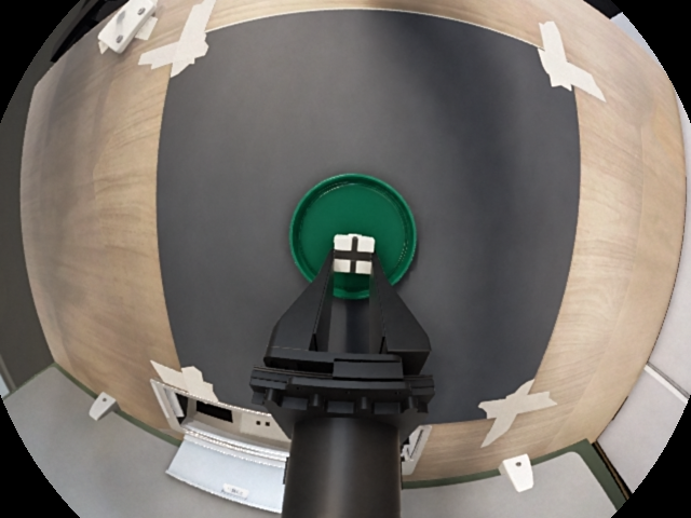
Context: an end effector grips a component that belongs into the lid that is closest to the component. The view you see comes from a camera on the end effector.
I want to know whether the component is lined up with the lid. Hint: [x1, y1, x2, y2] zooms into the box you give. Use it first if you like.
[260, 140, 480, 360]
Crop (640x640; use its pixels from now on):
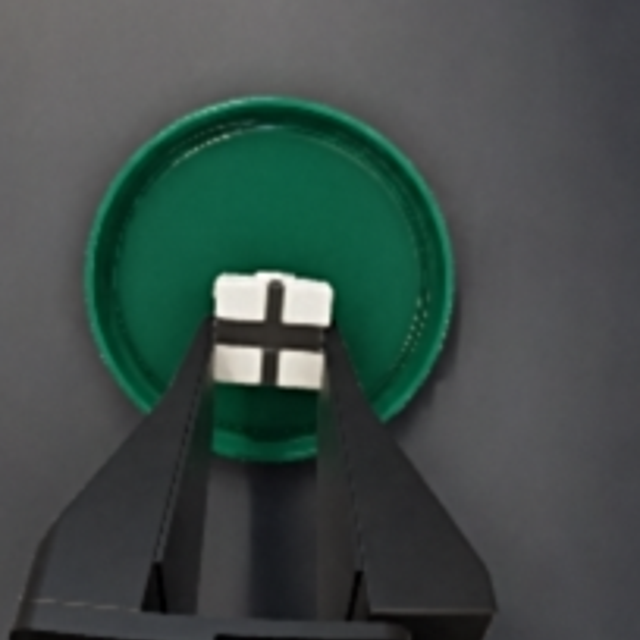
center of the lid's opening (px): [267, 286]
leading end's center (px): [265, 324]
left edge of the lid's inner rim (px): [92, 285]
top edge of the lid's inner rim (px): [268, 105]
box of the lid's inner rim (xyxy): [92, 105, 445, 455]
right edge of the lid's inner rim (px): [445, 289]
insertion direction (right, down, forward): [0.06, -0.22, 0.97]
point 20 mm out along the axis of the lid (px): [264, 299]
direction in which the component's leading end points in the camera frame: [0.04, -0.22, 0.97]
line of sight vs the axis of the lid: 8.5°
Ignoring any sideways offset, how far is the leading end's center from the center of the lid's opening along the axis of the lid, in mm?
Hard to tell from nearly end-on: probably 0 to 13 mm. A side view would help.
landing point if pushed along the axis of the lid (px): [267, 318]
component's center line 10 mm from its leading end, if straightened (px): [263, 332]
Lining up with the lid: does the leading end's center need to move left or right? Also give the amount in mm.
0 mm
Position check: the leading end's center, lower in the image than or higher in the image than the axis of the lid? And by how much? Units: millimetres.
8 mm lower
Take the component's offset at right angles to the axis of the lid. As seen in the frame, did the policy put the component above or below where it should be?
Below
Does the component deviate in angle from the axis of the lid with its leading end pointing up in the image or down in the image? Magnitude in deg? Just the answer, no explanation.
0.1° down
